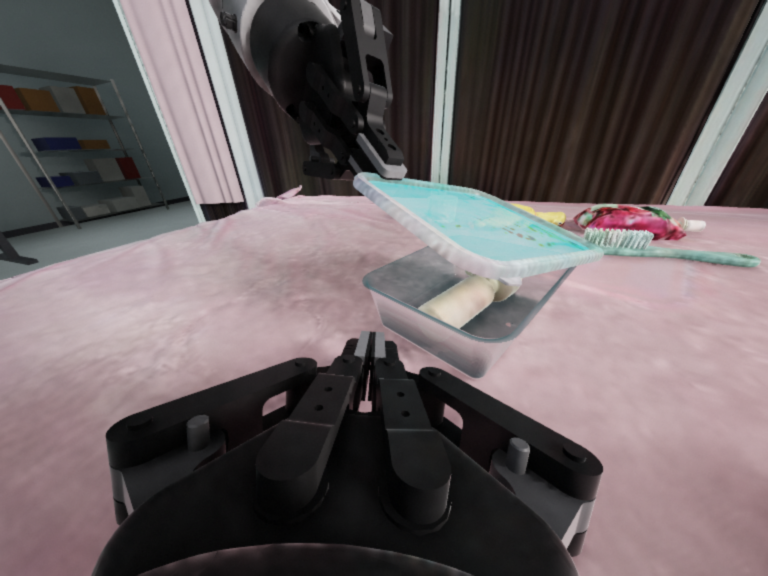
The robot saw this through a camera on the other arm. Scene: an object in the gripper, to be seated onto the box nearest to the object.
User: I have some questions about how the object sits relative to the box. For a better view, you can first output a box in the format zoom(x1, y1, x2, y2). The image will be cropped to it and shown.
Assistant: zoom(270, 60, 680, 470)
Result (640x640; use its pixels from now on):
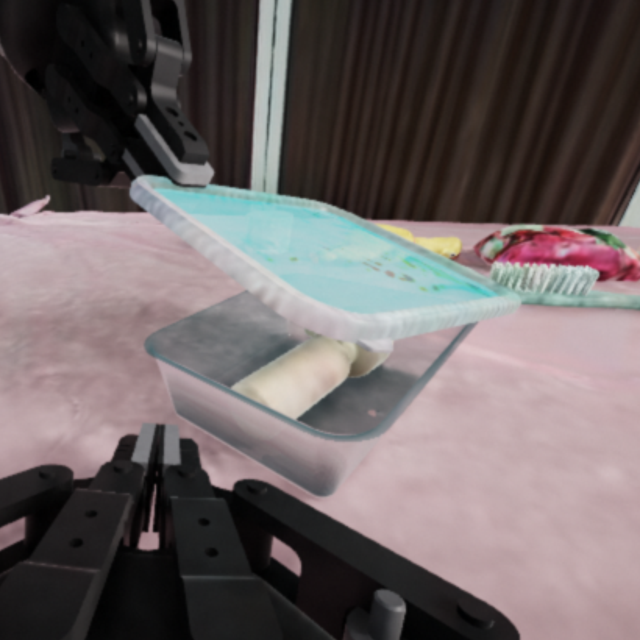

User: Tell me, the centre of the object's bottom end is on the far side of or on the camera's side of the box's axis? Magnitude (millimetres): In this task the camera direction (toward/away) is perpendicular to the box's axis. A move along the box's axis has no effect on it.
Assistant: Camera's side, 11 mm

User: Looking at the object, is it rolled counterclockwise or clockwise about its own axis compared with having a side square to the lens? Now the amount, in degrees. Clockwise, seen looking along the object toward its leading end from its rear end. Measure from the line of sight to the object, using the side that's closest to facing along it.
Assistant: Clockwise, 29 deg

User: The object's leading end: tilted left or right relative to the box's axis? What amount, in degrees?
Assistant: Left, 19 deg

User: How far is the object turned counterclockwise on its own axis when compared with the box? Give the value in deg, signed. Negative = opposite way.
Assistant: -8

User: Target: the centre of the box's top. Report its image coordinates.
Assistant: x=315, y=325

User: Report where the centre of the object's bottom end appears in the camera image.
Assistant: x=329, y=251

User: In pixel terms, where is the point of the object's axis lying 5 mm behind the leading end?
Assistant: x=335, y=240

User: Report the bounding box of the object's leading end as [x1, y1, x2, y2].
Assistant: [104, 183, 524, 367]

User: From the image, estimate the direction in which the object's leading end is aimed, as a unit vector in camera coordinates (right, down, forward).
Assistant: [-0.27, 0.79, 0.55]

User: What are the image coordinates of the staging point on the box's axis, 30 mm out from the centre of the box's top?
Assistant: x=324, y=265

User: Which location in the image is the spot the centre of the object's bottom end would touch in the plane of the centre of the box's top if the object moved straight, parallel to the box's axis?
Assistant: x=317, y=334

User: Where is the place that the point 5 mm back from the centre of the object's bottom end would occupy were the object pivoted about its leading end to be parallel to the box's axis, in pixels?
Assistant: x=331, y=239

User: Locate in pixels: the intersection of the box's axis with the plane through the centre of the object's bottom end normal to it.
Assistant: x=327, y=245
